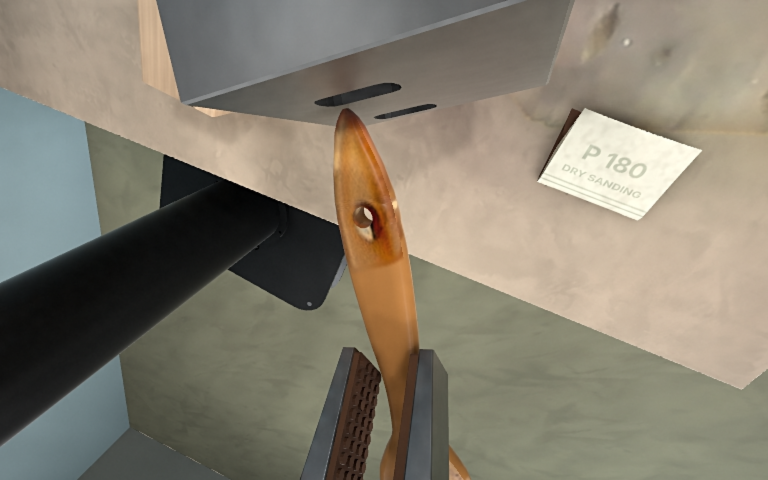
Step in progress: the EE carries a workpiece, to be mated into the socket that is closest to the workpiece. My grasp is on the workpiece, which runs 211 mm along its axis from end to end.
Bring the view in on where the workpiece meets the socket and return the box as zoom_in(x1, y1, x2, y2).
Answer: zoom_in(180, 40, 520, 380)
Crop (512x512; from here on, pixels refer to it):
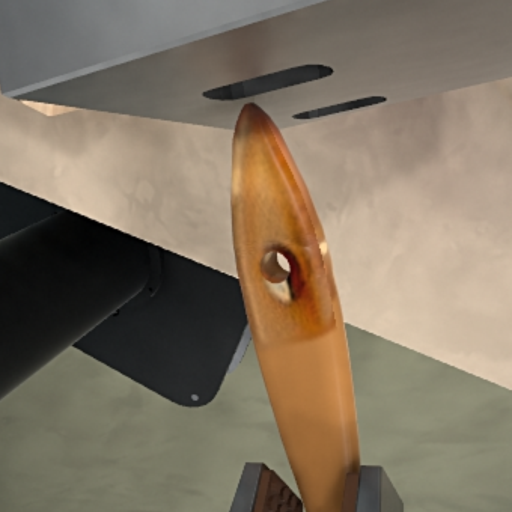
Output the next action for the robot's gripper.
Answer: Tilt the workpiece's rear end 2.1° left and 4.5° to the near side, pivoting on its leading end. Shift the workpiece 4.0 mm right and 8.7 mm to the near side. Then push it straight in.
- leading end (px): (249, 103)
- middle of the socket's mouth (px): (267, 83)
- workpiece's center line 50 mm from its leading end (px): (300, 343)
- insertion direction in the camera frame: [-0.16, -0.97, -0.16]
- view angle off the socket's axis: 78.1°
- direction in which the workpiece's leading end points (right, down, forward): [-0.19, -0.95, -0.24]
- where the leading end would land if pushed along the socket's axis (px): (248, 97)
